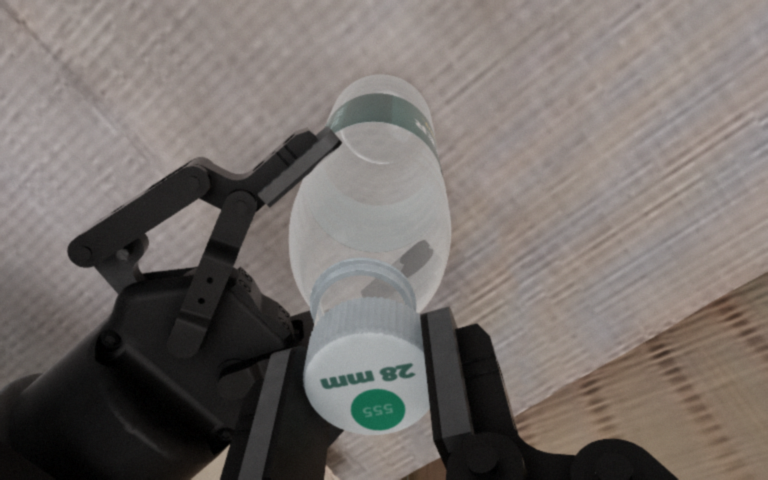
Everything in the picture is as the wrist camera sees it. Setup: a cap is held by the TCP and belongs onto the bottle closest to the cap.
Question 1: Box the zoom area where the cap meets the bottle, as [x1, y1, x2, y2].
[260, 230, 500, 470]
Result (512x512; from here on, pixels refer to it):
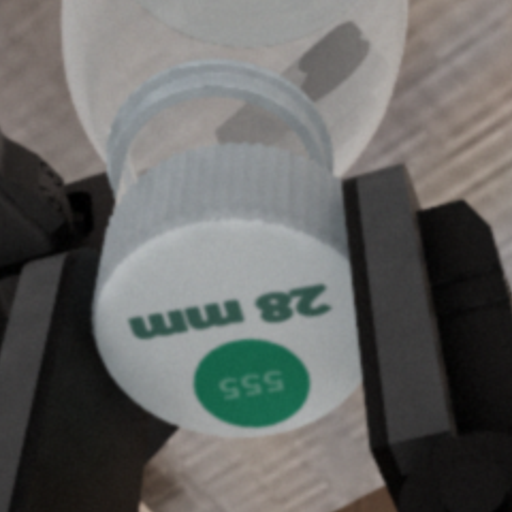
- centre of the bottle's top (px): (212, 232)
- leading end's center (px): (240, 255)
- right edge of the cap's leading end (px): (375, 267)
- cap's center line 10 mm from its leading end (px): (236, 314)
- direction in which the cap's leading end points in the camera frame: [0.02, -0.44, 0.90]
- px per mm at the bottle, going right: 7.8
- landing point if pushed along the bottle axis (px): (246, 179)
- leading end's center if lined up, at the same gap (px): (203, 312)
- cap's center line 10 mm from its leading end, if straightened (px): (236, 314)

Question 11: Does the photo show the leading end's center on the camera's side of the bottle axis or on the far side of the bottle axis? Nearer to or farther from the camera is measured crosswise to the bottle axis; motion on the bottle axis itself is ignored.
camera's side

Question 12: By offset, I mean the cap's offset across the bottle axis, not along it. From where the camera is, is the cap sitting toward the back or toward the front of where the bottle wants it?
front

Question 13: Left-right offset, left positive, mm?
-4 mm

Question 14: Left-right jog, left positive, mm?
4 mm
